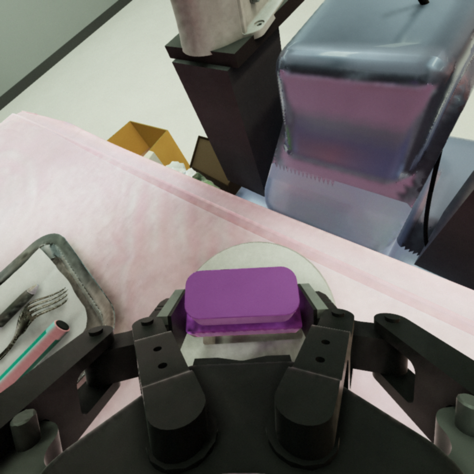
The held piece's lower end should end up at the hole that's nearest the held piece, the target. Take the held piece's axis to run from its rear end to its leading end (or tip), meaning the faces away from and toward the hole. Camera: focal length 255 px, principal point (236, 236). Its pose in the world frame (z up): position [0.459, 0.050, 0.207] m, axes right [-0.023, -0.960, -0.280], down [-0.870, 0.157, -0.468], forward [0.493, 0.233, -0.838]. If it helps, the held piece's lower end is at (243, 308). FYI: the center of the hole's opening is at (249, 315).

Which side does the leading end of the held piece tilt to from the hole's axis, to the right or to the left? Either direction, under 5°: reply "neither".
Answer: Left
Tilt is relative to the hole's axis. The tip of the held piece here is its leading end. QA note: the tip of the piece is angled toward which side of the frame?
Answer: Left
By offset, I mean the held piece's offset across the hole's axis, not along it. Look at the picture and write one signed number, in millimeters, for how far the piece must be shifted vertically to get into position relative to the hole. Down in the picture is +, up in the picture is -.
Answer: +1.9 mm
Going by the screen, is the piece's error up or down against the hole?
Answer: The error is up on the screen.
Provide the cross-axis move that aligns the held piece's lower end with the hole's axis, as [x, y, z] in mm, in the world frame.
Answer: [-2.0, -1.0, 0.0]
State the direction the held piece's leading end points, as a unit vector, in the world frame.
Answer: [0.04, 0.23, -0.97]
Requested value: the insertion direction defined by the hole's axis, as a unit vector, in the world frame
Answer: [0.00, 0.00, -1.00]
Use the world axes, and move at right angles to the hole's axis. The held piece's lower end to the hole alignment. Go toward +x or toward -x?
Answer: -x
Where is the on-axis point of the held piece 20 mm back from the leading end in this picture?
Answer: (242, 300)
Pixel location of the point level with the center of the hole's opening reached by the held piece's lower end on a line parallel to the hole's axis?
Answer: (247, 312)
